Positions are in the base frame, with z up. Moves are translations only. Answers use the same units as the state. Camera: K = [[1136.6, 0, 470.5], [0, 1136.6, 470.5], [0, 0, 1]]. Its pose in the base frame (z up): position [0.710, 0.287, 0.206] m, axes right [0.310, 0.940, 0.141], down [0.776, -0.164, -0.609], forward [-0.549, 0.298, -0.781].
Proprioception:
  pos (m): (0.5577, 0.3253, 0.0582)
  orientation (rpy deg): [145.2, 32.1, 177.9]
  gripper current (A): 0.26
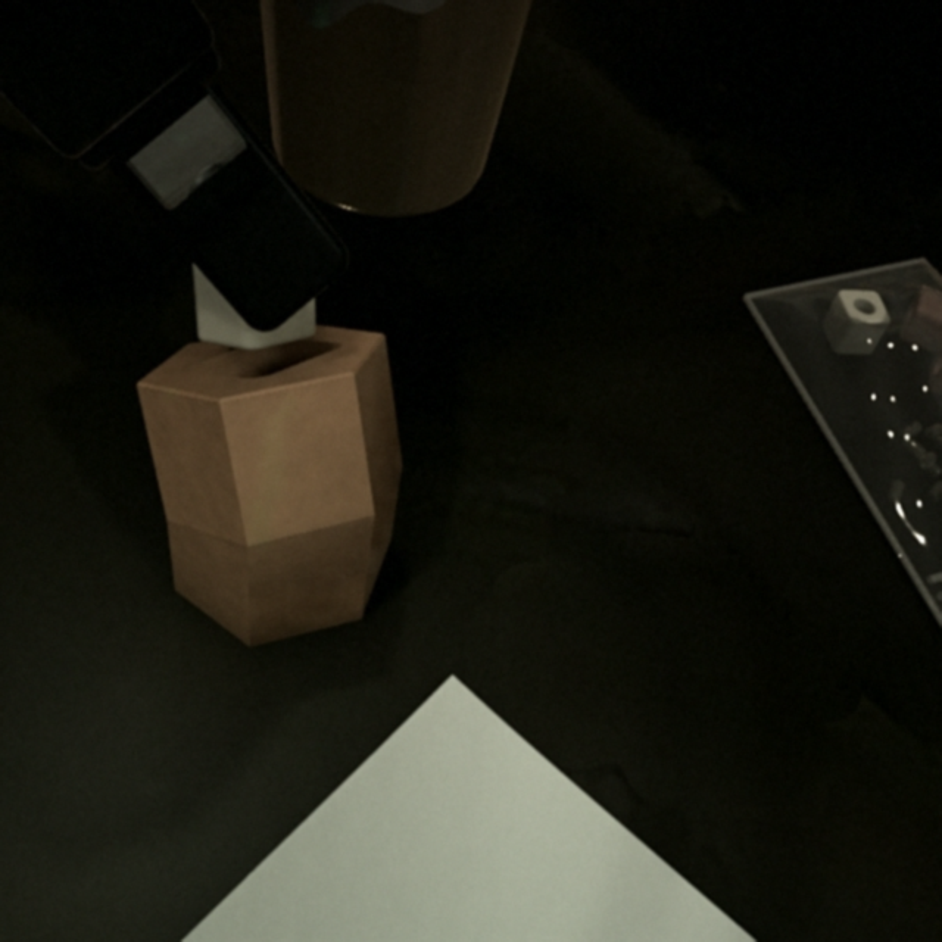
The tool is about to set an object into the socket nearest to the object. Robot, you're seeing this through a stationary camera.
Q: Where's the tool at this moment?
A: (0.5577, 0.3253, 0.0582)
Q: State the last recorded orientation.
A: [145.2, 32.1, 177.9]
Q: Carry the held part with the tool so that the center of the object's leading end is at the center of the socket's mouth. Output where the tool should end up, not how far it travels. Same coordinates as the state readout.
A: (0.5611, 0.3258, 0.0566)
